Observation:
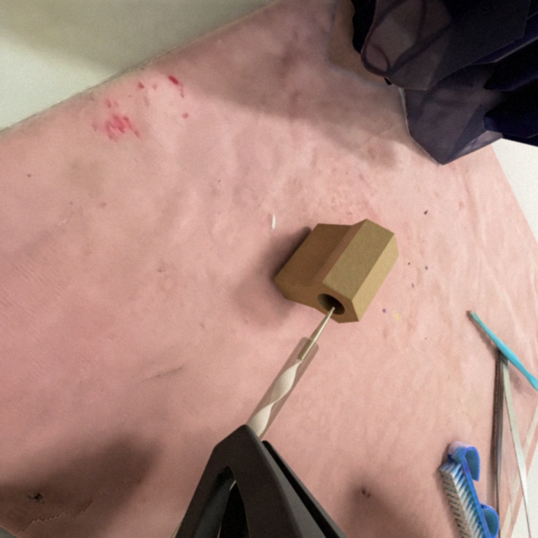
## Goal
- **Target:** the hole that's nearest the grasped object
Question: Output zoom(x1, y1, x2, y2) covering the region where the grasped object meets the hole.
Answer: zoom(280, 260, 390, 370)
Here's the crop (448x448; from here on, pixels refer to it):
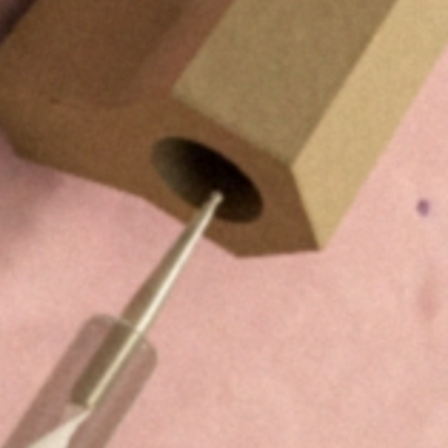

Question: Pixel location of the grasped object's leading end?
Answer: (218, 192)

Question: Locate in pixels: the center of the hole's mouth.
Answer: (206, 180)

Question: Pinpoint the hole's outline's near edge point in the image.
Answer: (222, 155)

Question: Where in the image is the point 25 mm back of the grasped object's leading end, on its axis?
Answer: (78, 409)

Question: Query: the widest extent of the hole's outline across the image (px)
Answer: 129 px

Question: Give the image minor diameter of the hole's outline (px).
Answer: 59 px

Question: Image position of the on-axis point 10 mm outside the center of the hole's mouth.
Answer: (157, 254)

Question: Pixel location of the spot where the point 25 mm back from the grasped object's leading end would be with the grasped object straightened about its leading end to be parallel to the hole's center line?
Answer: (81, 402)

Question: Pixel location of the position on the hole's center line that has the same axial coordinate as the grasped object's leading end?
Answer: (182, 217)

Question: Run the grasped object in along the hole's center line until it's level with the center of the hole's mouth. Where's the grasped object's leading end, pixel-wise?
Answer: (243, 154)

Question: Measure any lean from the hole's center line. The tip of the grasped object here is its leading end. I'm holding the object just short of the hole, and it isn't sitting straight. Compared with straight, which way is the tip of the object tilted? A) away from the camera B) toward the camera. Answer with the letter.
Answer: B

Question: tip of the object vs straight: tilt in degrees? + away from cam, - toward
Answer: -6°

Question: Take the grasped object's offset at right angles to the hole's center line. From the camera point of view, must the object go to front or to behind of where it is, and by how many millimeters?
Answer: To behind, 9 mm

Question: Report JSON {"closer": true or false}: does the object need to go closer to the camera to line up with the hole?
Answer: {"closer": false}
